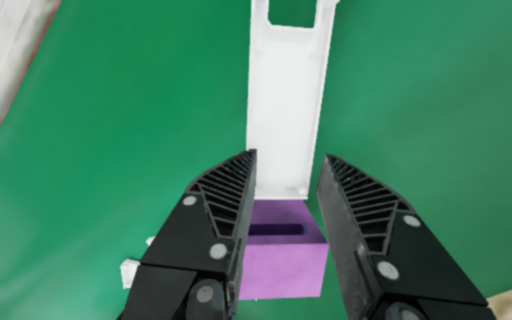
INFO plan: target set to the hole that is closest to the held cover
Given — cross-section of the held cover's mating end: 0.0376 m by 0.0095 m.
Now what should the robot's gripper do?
It's lined up and straight, so guide it straight in.

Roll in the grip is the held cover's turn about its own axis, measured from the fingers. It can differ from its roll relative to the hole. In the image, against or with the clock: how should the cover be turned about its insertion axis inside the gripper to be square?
with the clock

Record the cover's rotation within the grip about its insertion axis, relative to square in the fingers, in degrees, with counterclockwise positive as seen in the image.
+10.8°

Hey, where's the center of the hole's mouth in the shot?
(273, 229)

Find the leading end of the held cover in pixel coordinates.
(276, 195)

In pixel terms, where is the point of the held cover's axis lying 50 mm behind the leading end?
(284, 108)

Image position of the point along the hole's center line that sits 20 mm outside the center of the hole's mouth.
(275, 200)

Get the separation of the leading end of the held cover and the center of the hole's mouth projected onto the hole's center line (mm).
23.7 mm

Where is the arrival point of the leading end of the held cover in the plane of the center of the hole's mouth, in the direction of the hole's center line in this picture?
(273, 229)
